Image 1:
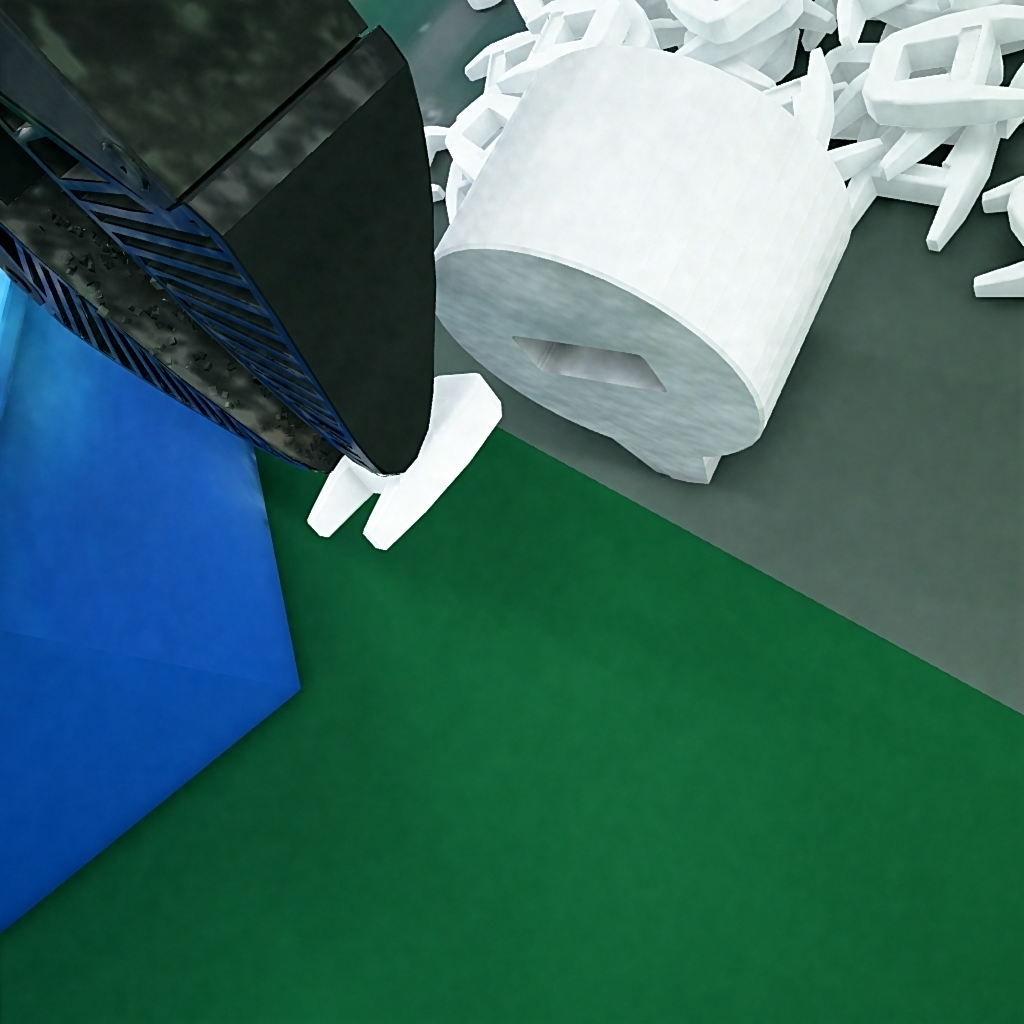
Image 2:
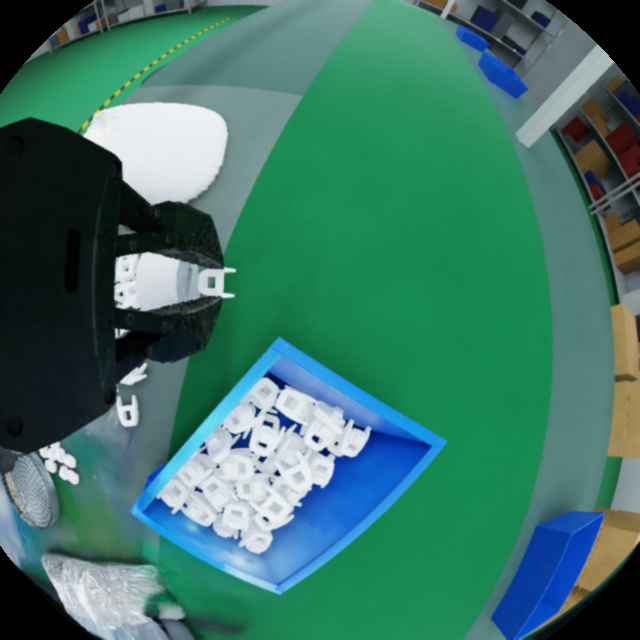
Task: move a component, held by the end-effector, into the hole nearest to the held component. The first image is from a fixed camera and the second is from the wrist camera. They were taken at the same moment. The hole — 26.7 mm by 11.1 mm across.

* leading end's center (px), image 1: [470, 389]
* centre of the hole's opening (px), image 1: [587, 363]
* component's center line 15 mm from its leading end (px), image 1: [406, 456]
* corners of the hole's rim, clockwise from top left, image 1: [509, 334], [641, 354], [669, 393], [540, 371]
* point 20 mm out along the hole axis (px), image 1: [533, 469]
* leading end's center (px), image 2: [200, 282]
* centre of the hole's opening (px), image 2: [188, 281]
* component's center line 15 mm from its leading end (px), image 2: [216, 282]
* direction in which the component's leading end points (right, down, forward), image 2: [-0.99, -0.07, 0.12]
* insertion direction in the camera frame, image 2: [-0.99, -0.05, -0.16]
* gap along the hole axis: 15 mm
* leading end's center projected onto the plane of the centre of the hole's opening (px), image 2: [182, 281]
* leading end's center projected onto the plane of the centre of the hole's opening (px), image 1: [515, 306]
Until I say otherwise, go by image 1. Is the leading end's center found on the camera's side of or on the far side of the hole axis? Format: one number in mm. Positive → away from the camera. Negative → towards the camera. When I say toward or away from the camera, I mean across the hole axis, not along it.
-7
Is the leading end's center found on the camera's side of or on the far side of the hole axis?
camera's side
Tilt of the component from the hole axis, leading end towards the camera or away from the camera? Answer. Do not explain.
away
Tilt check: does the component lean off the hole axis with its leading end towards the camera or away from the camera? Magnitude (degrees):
8.1° away
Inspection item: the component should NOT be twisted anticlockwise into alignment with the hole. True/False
True
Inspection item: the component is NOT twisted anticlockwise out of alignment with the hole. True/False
False
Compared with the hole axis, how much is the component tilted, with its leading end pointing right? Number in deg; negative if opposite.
13.9
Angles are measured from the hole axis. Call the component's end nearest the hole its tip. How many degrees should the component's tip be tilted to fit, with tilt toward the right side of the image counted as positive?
-13.9°
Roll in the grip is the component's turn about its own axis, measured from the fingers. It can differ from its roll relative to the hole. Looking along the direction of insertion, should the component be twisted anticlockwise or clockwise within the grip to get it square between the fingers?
anticlockwise
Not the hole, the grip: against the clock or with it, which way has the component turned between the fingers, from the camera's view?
with
